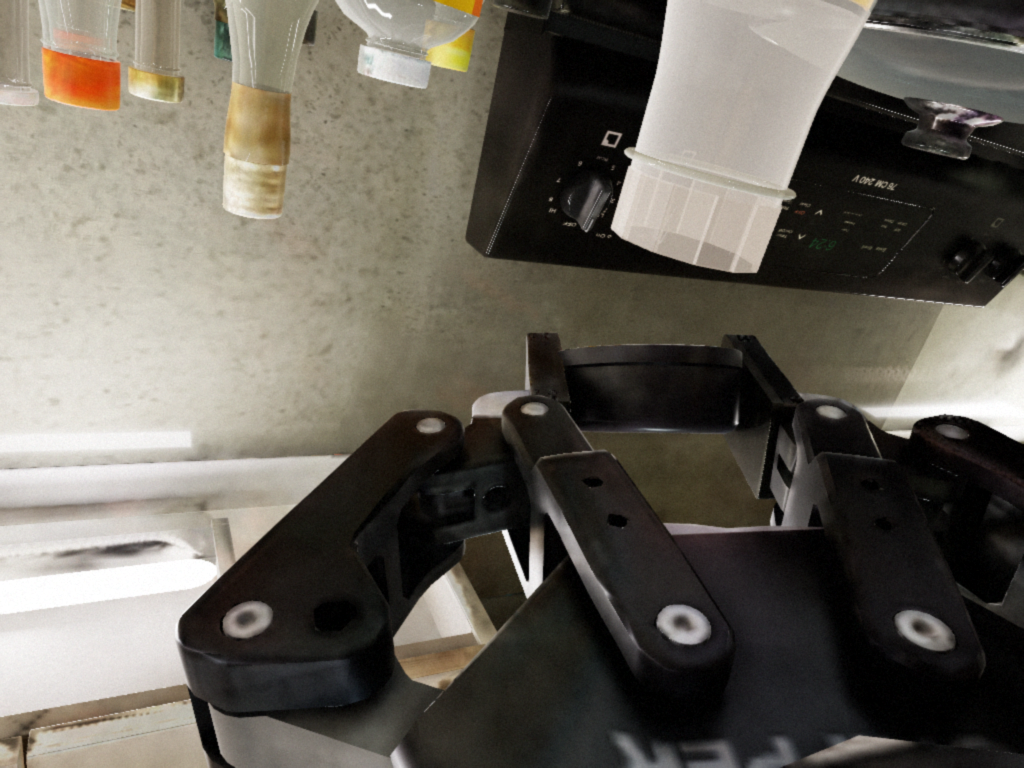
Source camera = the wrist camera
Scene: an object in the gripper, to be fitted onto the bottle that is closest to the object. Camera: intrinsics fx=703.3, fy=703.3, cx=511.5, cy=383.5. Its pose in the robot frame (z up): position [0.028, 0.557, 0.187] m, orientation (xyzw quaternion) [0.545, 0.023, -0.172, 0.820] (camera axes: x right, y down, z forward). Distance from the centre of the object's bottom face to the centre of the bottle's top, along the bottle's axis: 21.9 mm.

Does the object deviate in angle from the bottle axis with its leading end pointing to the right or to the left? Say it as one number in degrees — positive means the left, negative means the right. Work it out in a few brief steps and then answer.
Leading end at (646, 352)
10 mm back along its center line: (646, 397)
If it were straight, that would be at (632, 391)
The difference has a component of 14.0 px to the right
At about 4.45 px/mm, that's 14.0 / 4.45 = 3.1 mm
Its rear end leans asin(3.1 / 10) = 18° that way, so its leading end points to the left
So: 18
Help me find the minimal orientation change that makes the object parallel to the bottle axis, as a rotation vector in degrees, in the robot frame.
[23, -19, 0]
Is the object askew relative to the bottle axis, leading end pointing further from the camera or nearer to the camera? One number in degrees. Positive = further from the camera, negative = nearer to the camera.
24
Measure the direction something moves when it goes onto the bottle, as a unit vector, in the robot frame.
[0.00, 0.00, -1.00]
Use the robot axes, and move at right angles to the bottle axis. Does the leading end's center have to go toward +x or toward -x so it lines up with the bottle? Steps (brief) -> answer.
Move to the right ≈ 0.6 mm, along [1.00, 0.02, 0.00]
Move further from the camera ≈ 17.2 mm, along [0.02, -1.00, 0.00]
x: 0.6 × 1.0 + 17.2 × 0.02 = 0.9 mm
So: +x
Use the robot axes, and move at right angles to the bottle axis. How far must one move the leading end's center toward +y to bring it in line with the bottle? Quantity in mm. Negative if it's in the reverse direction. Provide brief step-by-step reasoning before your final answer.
Move to the right ≈ 0.6 mm, along [1.00, 0.02, 0.00]
Move further from the camera ≈ 17.2 mm, along [0.02, -1.00, 0.00]
y: 0.6 × 0.02 + 17.2 × -1.0 = -17.2 mm
So: -17.2
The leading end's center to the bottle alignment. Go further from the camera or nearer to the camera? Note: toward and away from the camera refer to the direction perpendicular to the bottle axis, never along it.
further
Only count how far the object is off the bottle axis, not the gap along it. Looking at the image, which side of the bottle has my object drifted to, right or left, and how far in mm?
Left, 0.6 mm
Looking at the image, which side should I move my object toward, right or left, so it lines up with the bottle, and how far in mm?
Right, 0.6 mm
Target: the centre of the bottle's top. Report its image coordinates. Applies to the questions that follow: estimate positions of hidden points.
(684, 247)
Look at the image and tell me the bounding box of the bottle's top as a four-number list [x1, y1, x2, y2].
[611, 223, 758, 273]
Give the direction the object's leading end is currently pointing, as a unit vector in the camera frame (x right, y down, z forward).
[0.01, -1.00, 0.04]
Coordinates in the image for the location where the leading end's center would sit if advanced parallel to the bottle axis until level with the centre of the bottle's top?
(677, 259)
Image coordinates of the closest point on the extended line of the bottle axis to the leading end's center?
(655, 332)
